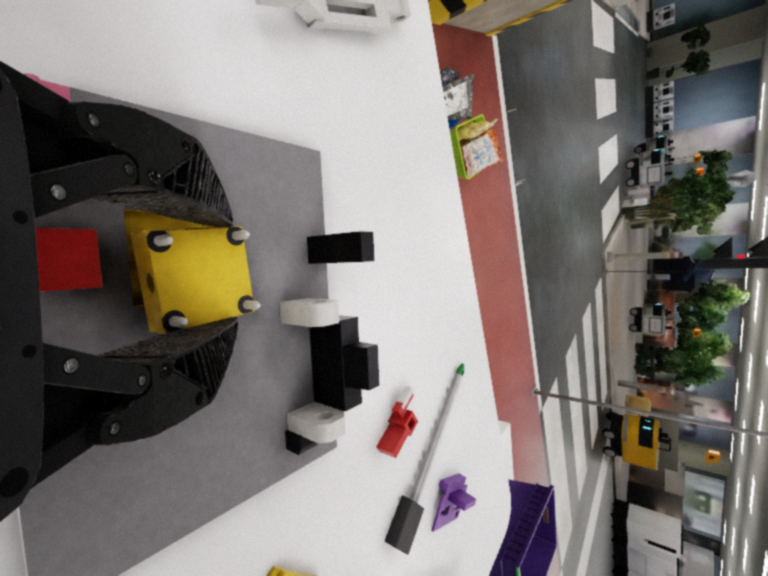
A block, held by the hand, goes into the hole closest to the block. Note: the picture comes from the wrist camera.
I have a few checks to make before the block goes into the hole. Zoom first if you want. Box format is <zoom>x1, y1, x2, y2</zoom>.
<zoom>40, 170, 310, 440</zoom>
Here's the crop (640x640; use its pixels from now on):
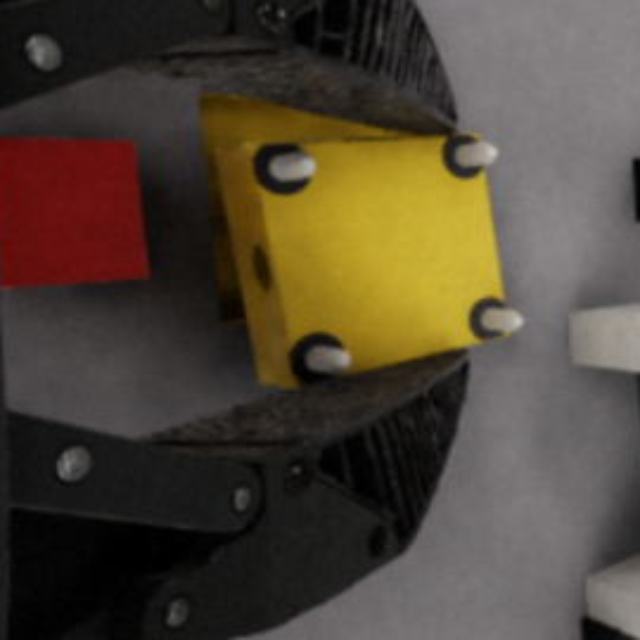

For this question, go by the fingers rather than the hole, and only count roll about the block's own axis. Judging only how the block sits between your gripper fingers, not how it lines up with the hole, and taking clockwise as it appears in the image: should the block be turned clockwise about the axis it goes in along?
Yes

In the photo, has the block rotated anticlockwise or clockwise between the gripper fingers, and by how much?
It has rotated 7° anticlockwise between the fingers.

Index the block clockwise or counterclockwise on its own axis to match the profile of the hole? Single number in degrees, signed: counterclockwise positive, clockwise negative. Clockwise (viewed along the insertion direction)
-4

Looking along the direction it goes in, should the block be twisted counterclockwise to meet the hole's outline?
No.

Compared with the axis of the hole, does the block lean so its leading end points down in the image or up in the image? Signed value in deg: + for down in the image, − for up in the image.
1

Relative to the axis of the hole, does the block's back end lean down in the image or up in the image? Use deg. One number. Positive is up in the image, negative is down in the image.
1

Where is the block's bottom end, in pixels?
[353, 251]

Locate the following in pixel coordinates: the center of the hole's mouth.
[334, 206]

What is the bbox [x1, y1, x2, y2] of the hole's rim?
[196, 89, 446, 328]

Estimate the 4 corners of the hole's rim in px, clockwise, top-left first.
[196, 89], [430, 104], [446, 301], [220, 328]

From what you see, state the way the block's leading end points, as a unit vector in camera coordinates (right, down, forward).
[-0.78, -0.01, 0.62]

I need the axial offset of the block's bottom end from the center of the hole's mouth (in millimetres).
8.8

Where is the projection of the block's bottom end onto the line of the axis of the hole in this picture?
[351, 205]

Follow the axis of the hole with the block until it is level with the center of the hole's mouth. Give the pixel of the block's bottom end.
[336, 251]
